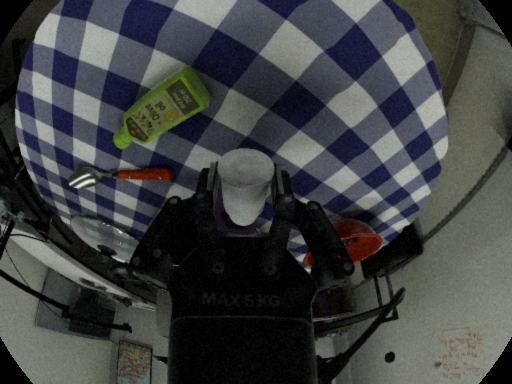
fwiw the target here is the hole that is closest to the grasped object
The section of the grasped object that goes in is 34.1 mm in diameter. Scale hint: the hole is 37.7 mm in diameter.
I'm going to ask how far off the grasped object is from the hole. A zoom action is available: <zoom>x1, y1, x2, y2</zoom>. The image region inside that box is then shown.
<zoom>150, 120, 330, 300</zoom>
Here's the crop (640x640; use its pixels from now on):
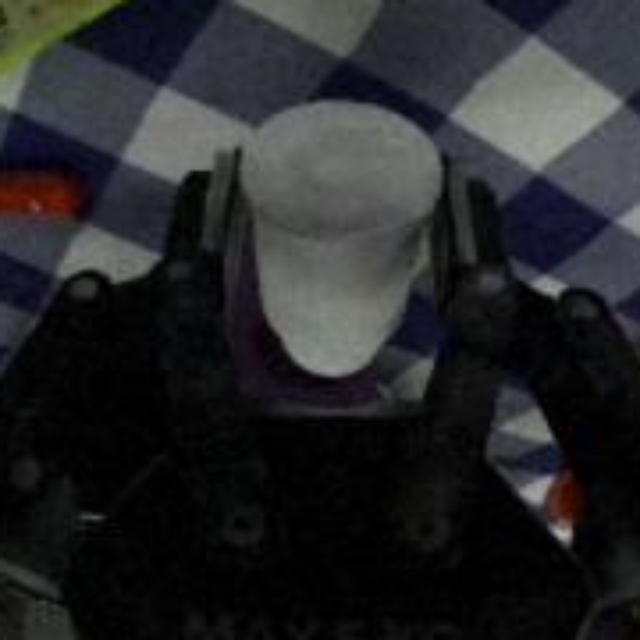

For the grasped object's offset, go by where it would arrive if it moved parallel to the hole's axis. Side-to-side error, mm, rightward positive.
7.7 mm

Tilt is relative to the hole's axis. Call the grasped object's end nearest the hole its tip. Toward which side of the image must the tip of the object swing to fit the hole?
Left

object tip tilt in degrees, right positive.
9

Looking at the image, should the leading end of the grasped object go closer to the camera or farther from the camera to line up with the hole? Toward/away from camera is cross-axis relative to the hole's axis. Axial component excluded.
Farther
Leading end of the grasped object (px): (331, 337)
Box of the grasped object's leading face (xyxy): [284, 300, 378, 378]
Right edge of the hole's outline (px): (355, 358)
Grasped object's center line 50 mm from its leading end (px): (338, 223)
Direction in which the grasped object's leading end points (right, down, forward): [-0.08, 0.65, 0.76]
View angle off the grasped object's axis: 34 degrees
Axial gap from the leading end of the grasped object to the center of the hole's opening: 36.5 mm
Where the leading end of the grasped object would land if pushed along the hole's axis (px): (311, 395)
